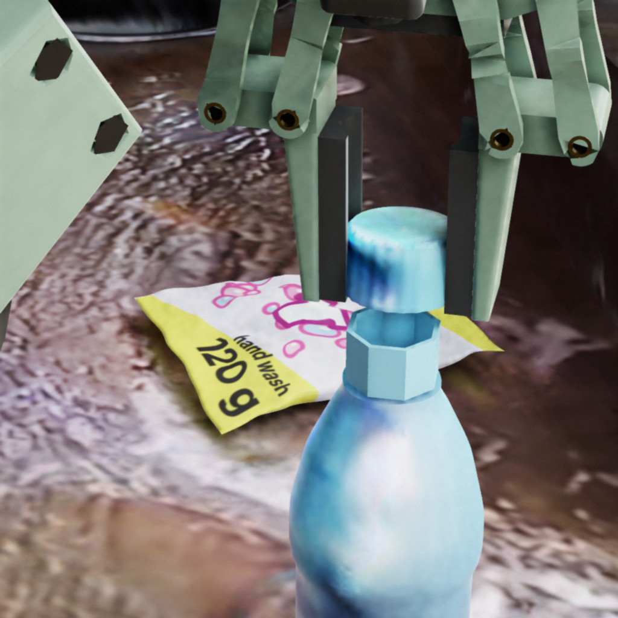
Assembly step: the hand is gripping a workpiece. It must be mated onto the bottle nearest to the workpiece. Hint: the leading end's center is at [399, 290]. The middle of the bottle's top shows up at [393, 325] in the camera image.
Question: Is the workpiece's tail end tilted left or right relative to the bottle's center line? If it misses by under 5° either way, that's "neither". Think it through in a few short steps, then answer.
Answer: Leading end at [399, 290]
10 mm back along its center line: [401, 257]
If it were straight, that would be at [401, 259]
The difference has a component of 0.3 px right
At about 3.64 px/mm, that's 0.3 / 3.64 = 0.1 mm
Its tail end leans asin(0.1 / 10) = 1° that way, so its leading end points left
So: neither

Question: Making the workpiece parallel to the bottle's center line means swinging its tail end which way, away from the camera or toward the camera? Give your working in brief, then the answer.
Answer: Leading end at [399, 290]
10 mm back along its center line: [401, 257]
If it were straight, that would be at [401, 259]
The difference has a component of 2.1 px away from the camera
At about 1.75 px/mm, that's 2.1 / 1.75 = 1.2 mm
Its tail end leans asin(1.2 / 10) = 7° that way, so its leading end points toward the camera
So: Toward

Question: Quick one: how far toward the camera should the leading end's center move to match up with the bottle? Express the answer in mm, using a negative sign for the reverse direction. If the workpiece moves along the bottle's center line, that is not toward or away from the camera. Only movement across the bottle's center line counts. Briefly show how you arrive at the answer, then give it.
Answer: Leading end at [399, 290], bottle at [393, 325]
Gap along the axis ≈ 6.4 mm
Pushed straight on, it lands at [399, 310]
Its miss has a component of 15.0 px away from the camera
Scale that way ≈ 1.84 px/mm
Offset = 15.0 / 1.84 = 8.2 mm
So: 8.2

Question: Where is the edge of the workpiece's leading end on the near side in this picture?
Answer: [399, 313]

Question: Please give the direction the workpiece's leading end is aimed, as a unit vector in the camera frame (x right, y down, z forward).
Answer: [-0.02, 0.92, 0.40]

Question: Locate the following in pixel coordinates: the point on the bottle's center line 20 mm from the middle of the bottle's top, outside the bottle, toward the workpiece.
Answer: [395, 262]
